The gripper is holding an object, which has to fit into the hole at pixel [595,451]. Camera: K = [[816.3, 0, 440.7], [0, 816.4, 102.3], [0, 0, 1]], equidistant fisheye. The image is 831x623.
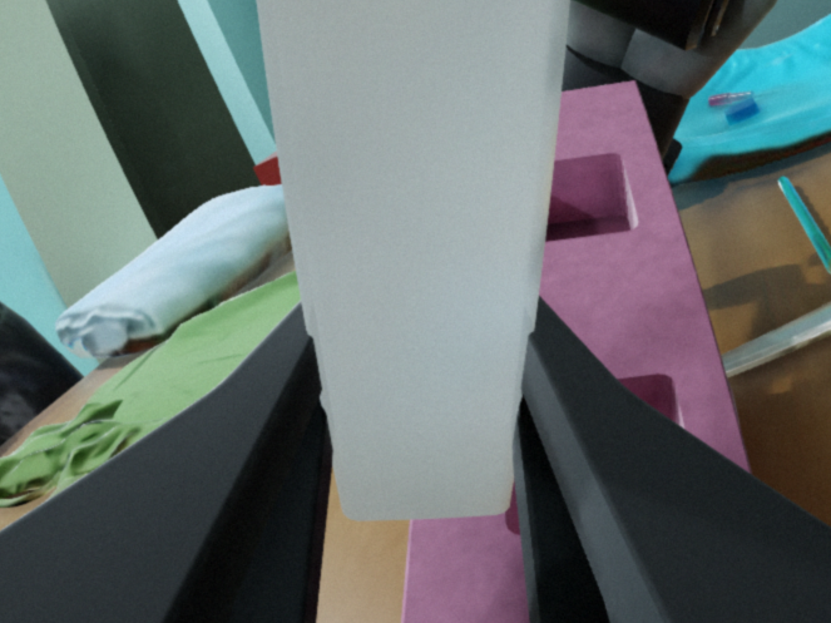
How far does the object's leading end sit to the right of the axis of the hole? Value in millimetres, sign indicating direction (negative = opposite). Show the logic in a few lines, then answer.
Leading end at x=421, y=450, hole at x=595, y=451
Gap along the axis ≈ 11.6 mm
Pushed straight in, it lands at x=435, y=486
Its miss has a component of 164.9 px to the left
Scale that way ≈ 5.57 px/mm
Offset = 164.9 / 5.57 = 29.6 mm
Answer: -29.6
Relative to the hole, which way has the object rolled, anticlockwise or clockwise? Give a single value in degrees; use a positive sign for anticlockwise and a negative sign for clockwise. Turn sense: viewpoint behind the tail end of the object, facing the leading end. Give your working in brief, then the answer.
Across its leading end, its midline runs from x=340, y=454 to x=501, y=444
Matched to the hole, that would run from x=341, y=446 to x=501, y=452
So it's rolled about 7° anticlockwise
Answer: +7
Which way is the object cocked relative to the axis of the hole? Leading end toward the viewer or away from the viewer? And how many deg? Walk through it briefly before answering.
If it were straight, the object would be seen about 38° from end-on
It's seen about 32° from end-on
Its tail end leans 38 - 32 = 6° toward the viewer, so its leading end points away from the viewer
Answer: 6° away
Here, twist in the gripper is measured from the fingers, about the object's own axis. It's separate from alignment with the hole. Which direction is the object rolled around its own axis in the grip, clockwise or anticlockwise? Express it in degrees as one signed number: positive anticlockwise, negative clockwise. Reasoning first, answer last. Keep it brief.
Across its leading end, its midline runs from x=340, y=454 to x=501, y=444
Square in the fingers, that would run from x=341, y=449 to x=501, y=449
So it's rolled about 4° anticlockwise
Answer: +4
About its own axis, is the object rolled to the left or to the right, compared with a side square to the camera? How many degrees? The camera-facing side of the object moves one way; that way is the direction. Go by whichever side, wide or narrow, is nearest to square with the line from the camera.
2° right
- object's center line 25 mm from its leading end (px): x=418, y=363
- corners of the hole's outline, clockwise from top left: x=504, y=391, x=672, y=368, x=701, y=515, x=505, y=540
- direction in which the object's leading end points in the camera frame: [0.00, 0.83, 0.56]
